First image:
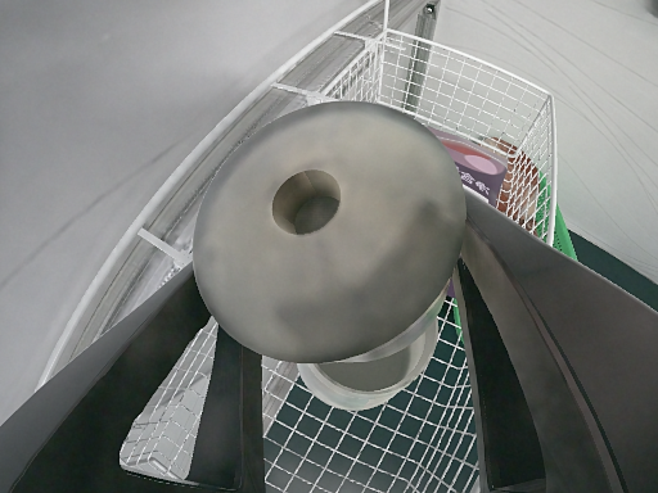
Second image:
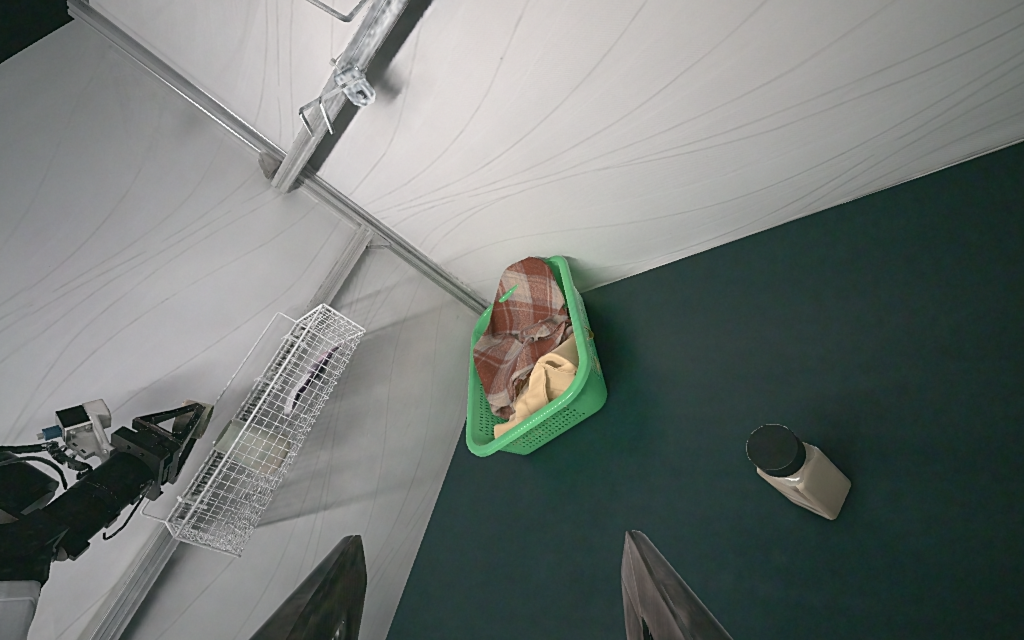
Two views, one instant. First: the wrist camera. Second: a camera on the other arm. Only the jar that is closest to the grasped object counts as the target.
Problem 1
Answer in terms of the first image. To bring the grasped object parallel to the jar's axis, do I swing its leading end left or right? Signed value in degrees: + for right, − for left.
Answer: -14

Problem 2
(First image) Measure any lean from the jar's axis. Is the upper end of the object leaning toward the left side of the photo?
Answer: Yes

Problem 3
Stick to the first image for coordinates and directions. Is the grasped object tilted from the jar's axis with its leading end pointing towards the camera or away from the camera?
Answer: Away

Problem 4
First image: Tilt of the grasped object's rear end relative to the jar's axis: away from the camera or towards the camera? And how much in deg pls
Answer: Towards, 10 deg

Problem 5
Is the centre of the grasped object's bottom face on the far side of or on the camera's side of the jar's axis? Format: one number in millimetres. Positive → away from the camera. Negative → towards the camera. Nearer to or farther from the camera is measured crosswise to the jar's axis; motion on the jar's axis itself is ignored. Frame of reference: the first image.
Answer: 8

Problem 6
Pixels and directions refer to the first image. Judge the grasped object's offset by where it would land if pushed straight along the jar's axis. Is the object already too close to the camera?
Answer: No
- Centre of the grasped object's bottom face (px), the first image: (355, 266)
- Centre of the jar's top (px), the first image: (371, 324)
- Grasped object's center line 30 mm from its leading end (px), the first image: (317, 217)
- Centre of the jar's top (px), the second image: (222, 432)
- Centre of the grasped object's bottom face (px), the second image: (207, 421)
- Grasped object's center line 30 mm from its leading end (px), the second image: (183, 417)
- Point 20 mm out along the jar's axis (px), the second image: (208, 426)
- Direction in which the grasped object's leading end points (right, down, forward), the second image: [0.87, 0.30, 0.38]
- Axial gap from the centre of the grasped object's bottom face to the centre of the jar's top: 25 mm
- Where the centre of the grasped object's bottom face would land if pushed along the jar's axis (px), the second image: (224, 428)
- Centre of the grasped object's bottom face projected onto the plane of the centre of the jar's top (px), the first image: (350, 294)

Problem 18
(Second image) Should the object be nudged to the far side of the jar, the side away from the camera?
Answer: No
